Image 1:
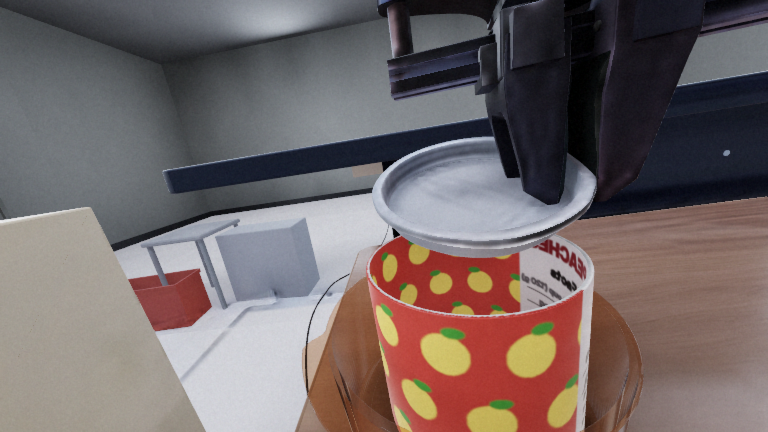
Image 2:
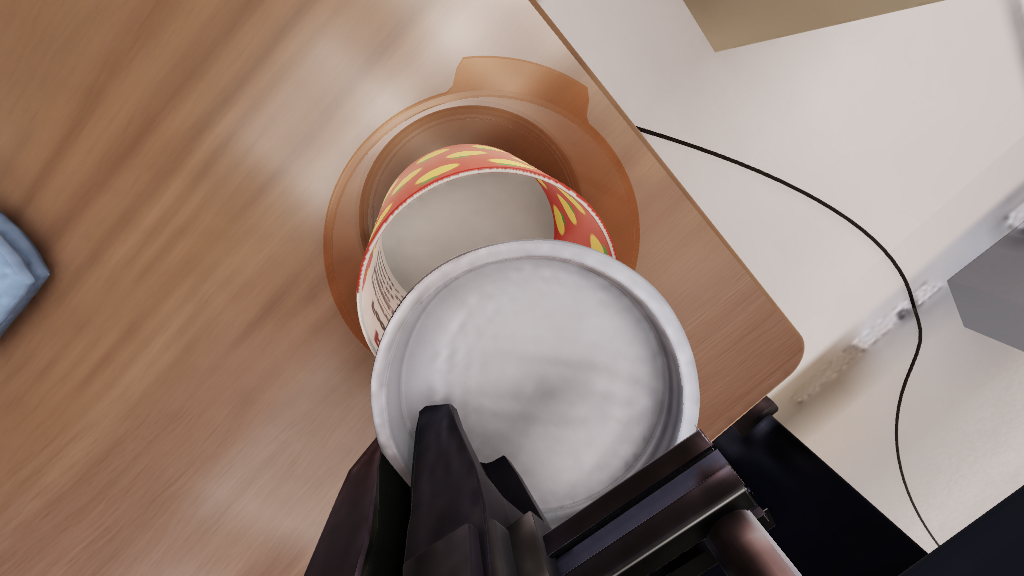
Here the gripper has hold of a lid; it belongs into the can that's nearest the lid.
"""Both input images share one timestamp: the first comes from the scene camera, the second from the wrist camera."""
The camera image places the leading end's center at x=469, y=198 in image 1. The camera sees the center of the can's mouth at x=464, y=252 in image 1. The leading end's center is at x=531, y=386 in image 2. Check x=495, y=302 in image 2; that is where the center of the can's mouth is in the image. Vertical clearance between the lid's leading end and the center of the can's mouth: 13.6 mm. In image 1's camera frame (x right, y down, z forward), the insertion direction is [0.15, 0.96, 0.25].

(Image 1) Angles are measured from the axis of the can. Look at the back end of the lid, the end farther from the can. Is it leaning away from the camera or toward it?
Toward it
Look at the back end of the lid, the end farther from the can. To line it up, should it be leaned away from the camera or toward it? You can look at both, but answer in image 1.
Away
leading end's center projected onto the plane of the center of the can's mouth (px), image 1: x=471, y=234
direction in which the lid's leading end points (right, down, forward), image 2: [0.01, -0.14, 0.99]
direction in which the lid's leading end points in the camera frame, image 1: [0.21, 0.81, 0.55]
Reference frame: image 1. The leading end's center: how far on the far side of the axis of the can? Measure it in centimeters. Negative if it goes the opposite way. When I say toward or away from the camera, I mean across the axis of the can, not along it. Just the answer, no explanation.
+1.6
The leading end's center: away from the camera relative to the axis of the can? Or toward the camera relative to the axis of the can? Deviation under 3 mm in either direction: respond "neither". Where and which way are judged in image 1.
away
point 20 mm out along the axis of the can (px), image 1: x=459, y=189
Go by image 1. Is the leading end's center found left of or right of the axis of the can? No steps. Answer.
right
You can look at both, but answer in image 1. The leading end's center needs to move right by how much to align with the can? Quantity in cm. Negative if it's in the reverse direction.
-0.3
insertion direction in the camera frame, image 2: [-0.19, -0.39, 0.90]
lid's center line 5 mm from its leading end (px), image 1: x=469, y=185
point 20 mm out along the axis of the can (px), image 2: x=511, y=345
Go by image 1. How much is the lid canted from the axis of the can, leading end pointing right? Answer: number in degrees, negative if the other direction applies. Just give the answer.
-2
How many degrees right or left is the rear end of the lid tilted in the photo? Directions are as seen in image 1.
2° right.
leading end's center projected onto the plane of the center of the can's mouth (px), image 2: x=518, y=354
